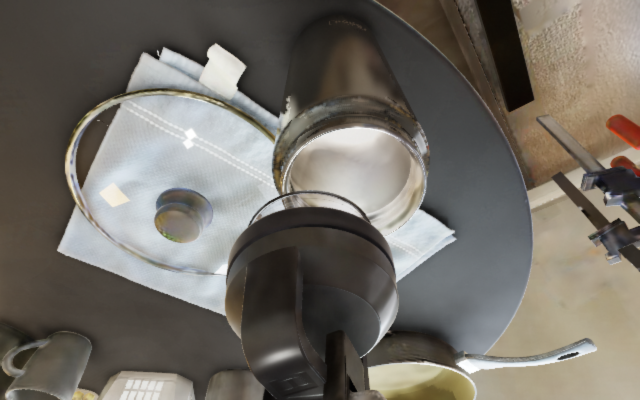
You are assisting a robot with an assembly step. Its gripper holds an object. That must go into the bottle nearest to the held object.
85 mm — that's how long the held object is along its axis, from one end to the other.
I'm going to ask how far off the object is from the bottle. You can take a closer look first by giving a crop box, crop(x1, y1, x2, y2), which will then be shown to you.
crop(70, 20, 450, 400)
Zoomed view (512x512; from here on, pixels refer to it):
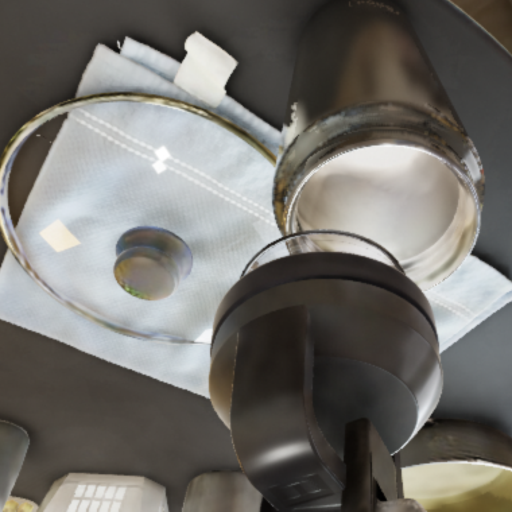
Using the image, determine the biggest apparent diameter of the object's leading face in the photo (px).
171 px
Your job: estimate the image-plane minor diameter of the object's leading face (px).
128 px
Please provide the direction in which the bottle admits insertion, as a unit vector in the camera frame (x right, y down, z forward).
[-0.01, -0.62, 0.79]
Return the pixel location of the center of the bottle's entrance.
[381, 231]
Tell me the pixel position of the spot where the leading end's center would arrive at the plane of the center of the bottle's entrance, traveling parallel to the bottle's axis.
[323, 284]
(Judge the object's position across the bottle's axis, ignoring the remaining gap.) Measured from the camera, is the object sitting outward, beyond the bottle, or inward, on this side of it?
Outward
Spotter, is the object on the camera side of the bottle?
No
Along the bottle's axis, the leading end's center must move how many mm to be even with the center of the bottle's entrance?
8 mm
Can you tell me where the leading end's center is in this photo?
[323, 298]
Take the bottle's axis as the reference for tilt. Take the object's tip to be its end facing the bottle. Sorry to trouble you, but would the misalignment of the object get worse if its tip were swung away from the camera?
Yes
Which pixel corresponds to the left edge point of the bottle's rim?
[288, 236]
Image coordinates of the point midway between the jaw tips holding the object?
[333, 453]
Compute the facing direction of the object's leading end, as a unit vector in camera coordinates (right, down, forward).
[-0.04, -0.57, 0.82]
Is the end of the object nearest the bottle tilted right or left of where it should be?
left
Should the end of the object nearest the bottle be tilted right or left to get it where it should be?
right
